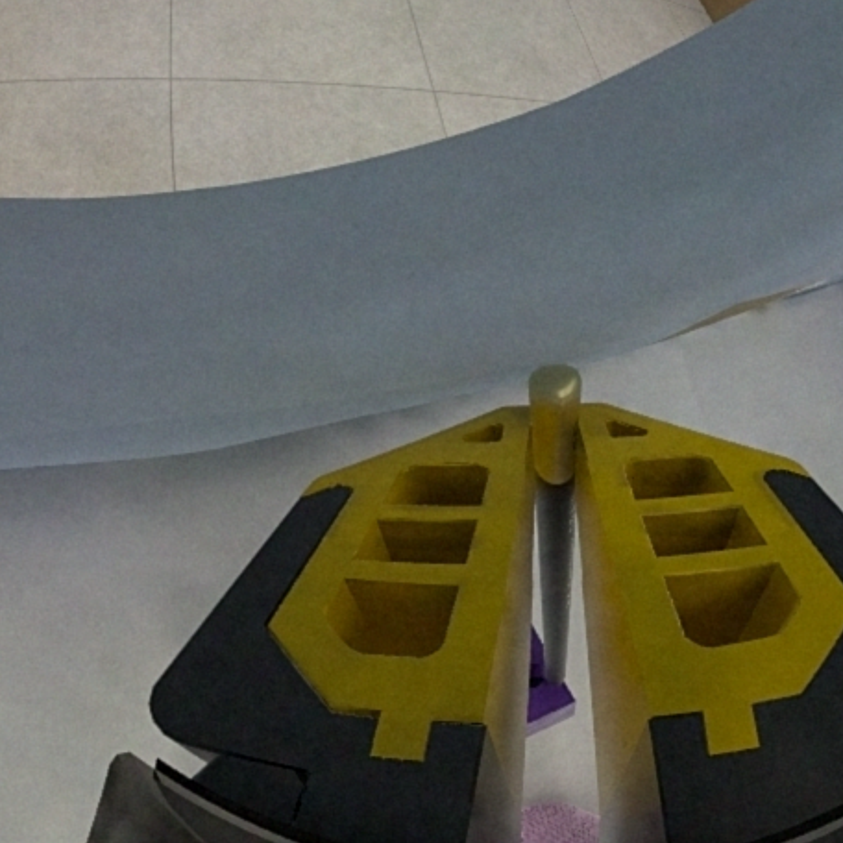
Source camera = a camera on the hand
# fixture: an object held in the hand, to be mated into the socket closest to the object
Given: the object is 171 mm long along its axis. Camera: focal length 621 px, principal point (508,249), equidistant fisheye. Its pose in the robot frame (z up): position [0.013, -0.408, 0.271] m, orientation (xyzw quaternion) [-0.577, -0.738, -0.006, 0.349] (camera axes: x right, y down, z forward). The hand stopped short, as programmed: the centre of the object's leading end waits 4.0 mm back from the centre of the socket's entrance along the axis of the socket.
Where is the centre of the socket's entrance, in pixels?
(532,674)
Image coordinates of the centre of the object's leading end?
(555,676)
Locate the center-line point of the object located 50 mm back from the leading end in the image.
(555,640)
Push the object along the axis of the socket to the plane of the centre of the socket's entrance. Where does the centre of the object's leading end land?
(555,678)
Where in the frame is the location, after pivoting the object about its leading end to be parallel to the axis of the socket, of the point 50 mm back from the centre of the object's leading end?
(554,644)
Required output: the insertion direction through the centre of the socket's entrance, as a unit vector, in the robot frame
[0.34, 0.58, -0.74]
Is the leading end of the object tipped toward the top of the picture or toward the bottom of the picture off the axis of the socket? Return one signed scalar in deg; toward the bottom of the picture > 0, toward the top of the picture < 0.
1.4
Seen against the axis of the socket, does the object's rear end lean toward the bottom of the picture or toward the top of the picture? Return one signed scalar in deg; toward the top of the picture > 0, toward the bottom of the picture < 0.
1.4
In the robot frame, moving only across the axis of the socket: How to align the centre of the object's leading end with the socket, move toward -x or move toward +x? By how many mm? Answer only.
-x, 0.8 mm
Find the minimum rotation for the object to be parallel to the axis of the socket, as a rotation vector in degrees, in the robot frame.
[0, 1, 1]
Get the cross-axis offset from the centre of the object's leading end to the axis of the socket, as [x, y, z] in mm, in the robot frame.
[-0.8, -6.6, -5.5]
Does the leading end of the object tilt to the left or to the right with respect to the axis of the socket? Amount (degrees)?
Left, 0.6°
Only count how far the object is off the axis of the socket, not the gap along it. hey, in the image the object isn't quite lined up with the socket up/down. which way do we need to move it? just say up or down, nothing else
up
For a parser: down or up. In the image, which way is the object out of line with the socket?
down
